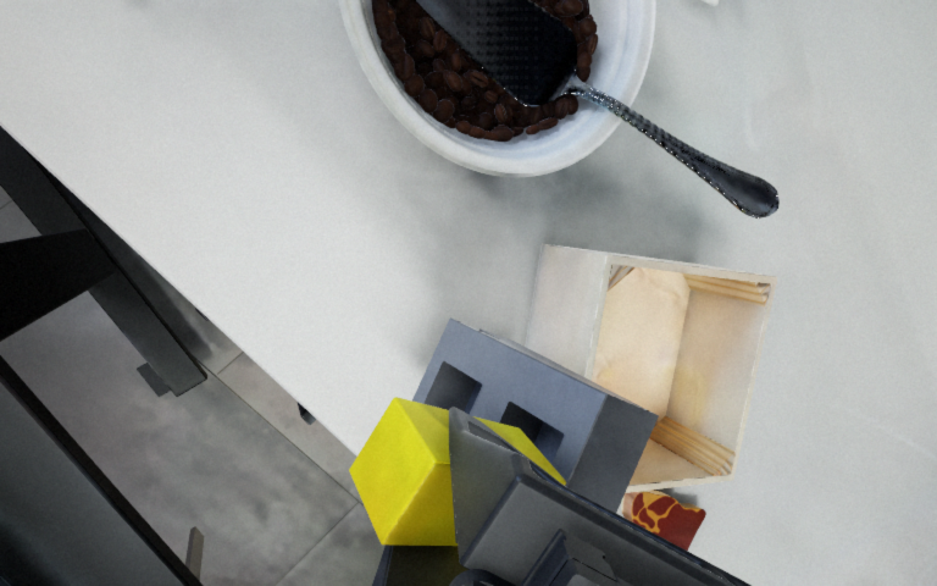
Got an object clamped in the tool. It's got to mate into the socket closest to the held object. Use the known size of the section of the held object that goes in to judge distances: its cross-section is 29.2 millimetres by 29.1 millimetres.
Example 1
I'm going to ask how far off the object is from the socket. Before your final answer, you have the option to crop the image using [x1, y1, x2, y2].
[380, 306, 660, 586]
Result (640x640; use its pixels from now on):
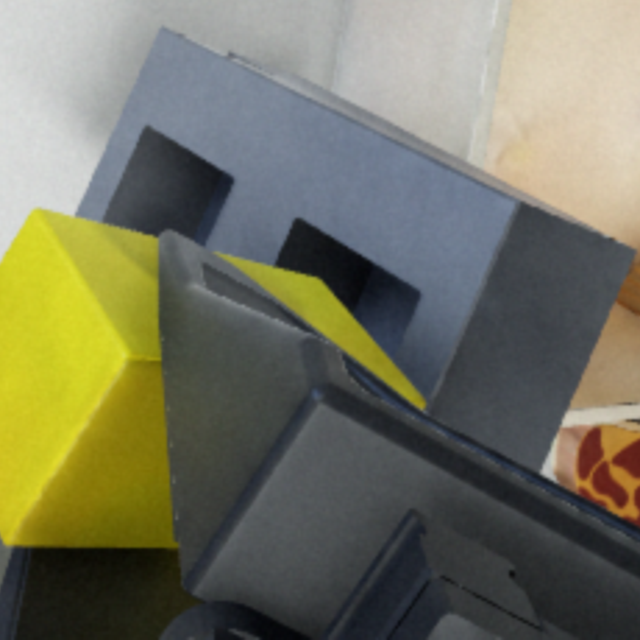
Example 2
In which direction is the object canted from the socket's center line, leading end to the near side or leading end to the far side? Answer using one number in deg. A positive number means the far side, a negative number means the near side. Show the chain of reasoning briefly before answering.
Leading end at [322, 408]
50 mm back along its center line: [80, 377]
If it were straight, that would be at [87, 370]
The difference has a component of 5.2 px to the far side
At about 4.97 px/mm, that's 5.2 / 4.97 = 1.0 mm
Its rear end leans asin(1.0 / 50) = 1° that way, so its leading end points to the near side
Answer: -1
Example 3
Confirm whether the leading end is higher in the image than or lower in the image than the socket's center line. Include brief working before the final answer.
Leading end at [322, 408], socket at [318, 335]
Gap along the axis ≈ 4.3 mm
Pushed straight in, it lands at [338, 411]
Its miss has a component of 70.5 px toward the bottom of the picture
Scale that way ≈ 6.41 px/mm
Offset = 70.5 / 6.41 = 11.0 mm
Answer: lower
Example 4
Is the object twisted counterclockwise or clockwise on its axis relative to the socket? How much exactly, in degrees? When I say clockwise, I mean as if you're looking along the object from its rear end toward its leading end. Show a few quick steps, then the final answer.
Across its leading end, its midline runs from [274, 479] to [372, 336]
Matched to the socket, that would run from [286, 493] to [358, 323]
So it's rolled about 13° clockwise
Answer: 13° clockwise
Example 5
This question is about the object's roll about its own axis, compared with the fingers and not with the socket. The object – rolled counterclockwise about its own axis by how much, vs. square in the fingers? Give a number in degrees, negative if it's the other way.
-1
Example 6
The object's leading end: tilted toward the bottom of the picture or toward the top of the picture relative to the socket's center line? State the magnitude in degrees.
1° up
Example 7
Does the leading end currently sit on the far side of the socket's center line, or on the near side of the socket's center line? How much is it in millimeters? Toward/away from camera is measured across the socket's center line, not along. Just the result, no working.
6.4 mm to the near side
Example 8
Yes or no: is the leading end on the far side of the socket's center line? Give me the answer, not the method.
no
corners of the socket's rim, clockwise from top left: [296, 215], [423, 292], [343, 471], [225, 373]
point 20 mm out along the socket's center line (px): [239, 317]
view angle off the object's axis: 39°
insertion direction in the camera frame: [0.68, 0.34, 0.64]
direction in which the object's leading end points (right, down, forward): [0.70, 0.32, 0.64]
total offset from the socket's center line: 12.7 mm
